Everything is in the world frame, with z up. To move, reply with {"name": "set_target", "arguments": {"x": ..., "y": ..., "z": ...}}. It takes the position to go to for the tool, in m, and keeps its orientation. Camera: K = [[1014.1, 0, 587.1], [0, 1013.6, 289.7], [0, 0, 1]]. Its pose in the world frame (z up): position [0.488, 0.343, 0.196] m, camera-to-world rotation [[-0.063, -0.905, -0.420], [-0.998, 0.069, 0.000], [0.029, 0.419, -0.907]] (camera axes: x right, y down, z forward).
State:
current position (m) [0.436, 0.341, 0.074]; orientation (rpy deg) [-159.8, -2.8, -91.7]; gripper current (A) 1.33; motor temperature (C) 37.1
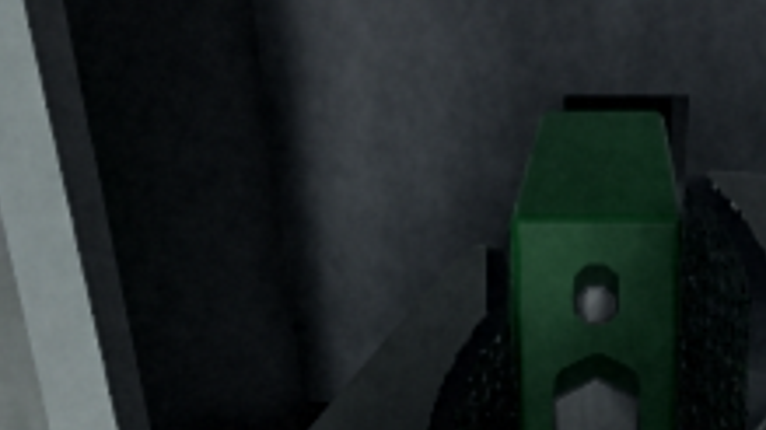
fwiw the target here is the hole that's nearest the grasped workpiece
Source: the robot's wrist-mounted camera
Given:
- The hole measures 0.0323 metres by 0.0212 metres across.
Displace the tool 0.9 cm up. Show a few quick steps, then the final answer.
Now at [0.436, 0.341, 0.074]
Move by [0.000, 0.000, 0.009]
x: 0.436 + 0.000 = 0.436
y: 0.341 + 0.000 = 0.341
z: 0.074 + 0.009 = 0.083
Answer: {"name": "set_target", "arguments": {"x": 0.436, "y": 0.341, "z": 0.083}}
